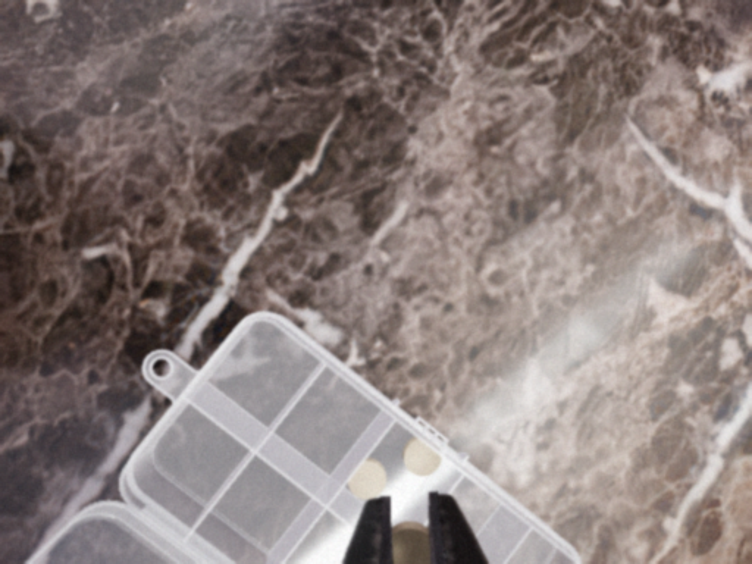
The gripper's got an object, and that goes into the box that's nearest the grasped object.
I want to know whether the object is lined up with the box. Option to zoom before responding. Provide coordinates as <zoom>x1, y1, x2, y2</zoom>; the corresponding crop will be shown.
<zoom>260, 294, 530, 564</zoom>
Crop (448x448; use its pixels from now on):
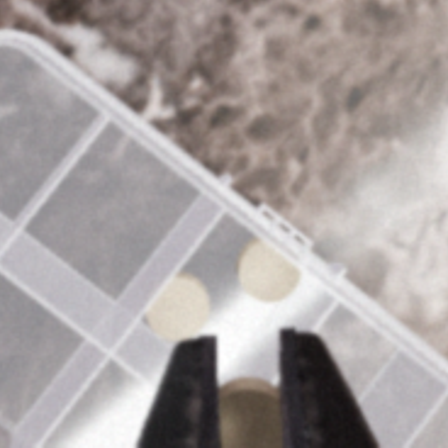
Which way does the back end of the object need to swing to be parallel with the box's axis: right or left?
right
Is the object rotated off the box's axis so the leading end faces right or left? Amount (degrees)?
7° right
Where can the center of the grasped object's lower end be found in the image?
[248, 413]
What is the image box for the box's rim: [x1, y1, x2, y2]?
[113, 211, 336, 441]
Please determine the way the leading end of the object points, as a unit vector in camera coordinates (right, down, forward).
[0.05, -0.04, 1.00]
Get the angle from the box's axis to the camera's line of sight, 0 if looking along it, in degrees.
26
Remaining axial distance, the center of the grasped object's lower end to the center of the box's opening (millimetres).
25 mm
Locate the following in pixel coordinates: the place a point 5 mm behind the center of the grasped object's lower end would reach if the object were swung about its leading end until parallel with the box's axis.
[253, 437]
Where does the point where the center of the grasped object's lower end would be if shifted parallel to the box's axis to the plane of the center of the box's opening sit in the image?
[228, 326]
